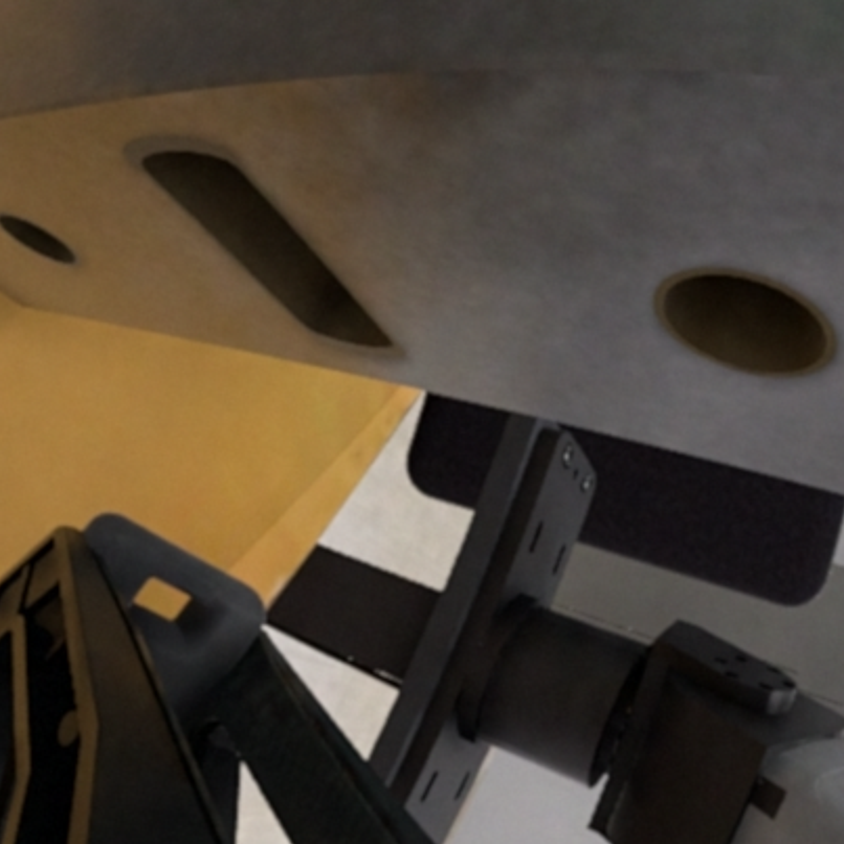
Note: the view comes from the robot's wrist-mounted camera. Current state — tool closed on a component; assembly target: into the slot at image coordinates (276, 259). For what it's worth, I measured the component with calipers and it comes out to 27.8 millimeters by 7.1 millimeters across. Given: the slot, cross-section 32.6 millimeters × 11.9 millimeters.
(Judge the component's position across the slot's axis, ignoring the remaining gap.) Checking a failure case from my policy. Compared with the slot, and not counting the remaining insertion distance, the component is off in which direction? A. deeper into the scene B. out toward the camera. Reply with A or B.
A
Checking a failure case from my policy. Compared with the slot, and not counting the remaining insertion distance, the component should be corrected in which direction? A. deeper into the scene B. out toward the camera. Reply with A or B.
B
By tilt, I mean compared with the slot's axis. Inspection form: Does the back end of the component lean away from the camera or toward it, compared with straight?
The back end leans 14° away from the camera.
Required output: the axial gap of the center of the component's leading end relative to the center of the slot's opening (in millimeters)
27.5 mm
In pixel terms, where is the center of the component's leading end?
(195, 556)
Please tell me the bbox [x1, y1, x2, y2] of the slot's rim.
[125, 148, 402, 353]
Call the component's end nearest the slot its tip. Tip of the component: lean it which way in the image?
Left
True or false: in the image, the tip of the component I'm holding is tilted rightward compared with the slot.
True
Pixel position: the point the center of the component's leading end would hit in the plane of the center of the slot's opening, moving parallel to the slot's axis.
(303, 336)
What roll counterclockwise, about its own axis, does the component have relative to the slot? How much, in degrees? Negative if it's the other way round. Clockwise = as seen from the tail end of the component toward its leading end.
14
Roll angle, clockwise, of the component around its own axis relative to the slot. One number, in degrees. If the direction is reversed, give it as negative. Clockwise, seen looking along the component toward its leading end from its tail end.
-14
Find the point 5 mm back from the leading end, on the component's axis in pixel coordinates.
(168, 592)
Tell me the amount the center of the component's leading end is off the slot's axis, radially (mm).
18.3 mm
